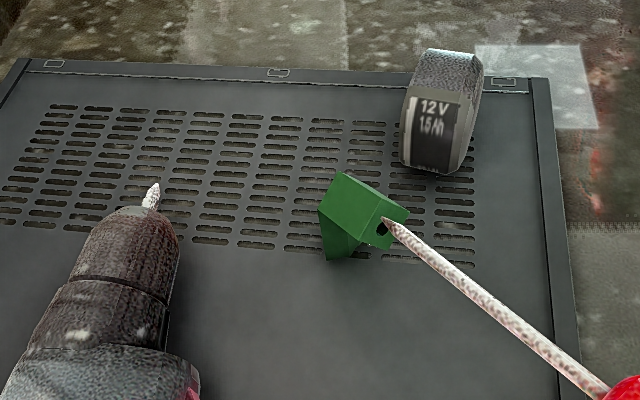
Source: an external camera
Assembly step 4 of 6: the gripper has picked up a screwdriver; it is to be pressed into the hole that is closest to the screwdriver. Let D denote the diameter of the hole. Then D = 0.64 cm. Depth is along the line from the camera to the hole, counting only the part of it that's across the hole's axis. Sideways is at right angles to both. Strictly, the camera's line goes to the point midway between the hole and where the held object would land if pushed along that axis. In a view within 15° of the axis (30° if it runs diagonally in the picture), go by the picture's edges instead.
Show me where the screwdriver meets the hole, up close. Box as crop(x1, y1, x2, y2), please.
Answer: crop(340, 150, 450, 260)
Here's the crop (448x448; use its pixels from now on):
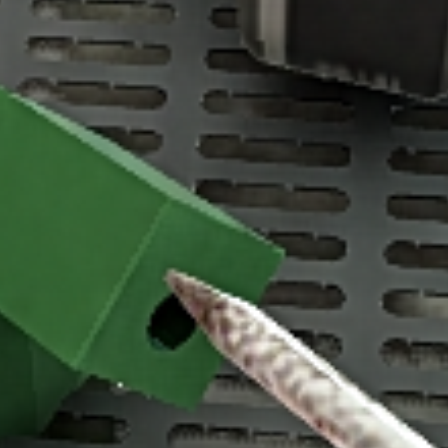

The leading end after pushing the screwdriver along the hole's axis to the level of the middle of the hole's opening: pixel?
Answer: [140, 255]

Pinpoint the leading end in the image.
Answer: [170, 275]

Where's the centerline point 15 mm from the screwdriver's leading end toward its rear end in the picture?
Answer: [280, 364]

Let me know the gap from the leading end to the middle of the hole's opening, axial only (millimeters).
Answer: 4.2

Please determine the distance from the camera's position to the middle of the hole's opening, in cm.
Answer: 19.9 cm

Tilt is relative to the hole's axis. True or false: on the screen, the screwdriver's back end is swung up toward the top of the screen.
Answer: False

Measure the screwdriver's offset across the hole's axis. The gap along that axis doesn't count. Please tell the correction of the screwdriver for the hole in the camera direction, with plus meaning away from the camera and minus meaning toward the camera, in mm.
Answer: +9.2 mm

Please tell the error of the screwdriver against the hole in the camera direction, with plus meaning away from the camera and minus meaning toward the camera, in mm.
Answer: -9.2 mm

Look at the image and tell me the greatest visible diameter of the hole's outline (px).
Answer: 68

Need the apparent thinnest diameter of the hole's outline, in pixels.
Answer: 44

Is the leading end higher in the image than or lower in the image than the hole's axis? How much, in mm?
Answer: 3.2 mm higher

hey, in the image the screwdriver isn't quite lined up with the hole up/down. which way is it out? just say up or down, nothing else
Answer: up
